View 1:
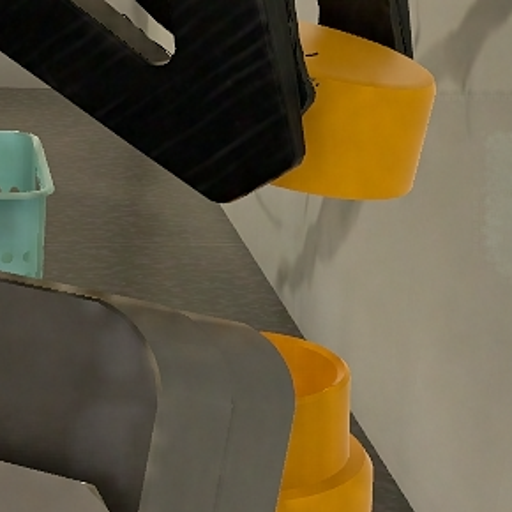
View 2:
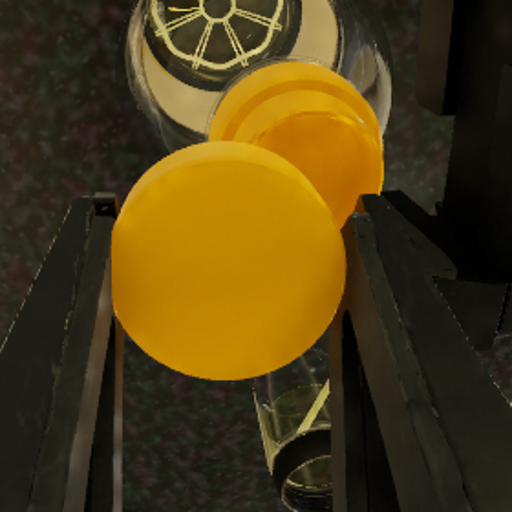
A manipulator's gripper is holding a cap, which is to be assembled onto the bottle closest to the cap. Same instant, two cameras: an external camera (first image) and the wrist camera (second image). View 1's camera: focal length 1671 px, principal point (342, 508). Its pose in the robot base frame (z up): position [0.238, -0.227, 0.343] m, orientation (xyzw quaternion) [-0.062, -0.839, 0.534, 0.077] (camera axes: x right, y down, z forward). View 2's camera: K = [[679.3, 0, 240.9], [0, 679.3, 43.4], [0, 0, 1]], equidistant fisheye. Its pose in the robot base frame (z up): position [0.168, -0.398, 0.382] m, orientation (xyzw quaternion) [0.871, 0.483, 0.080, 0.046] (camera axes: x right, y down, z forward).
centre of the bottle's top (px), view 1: (239, 364)
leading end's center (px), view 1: (289, 156)
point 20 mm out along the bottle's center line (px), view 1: (246, 186)
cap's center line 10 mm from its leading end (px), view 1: (309, 70)
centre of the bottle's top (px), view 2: (311, 180)
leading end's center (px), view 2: (223, 247)
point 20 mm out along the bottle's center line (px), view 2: (340, 230)
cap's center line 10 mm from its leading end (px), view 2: (226, 269)
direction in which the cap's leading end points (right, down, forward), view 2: [-0.06, 0.02, 1.00]
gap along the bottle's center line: 19.9 mm
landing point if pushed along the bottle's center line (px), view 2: (214, 193)
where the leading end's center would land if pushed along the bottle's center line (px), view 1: (280, 322)

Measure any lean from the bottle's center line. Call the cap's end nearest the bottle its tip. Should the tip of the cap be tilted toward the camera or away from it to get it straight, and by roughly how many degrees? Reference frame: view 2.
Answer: Toward the camera, 10°

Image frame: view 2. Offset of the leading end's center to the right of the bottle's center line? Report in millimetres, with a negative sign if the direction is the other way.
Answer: -15.6

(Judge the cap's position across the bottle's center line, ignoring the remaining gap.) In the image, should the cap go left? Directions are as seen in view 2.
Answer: No
